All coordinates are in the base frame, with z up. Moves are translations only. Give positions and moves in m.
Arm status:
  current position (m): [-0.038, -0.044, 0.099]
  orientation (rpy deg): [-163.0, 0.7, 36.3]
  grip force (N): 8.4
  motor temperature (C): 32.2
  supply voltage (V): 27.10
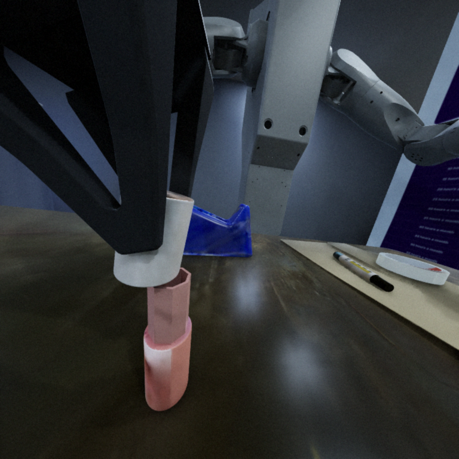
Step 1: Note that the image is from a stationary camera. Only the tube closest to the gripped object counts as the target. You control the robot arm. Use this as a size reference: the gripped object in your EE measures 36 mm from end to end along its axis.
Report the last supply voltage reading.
27.10 V

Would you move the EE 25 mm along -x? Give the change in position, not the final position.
[-0.025, 0.000, 0.000]
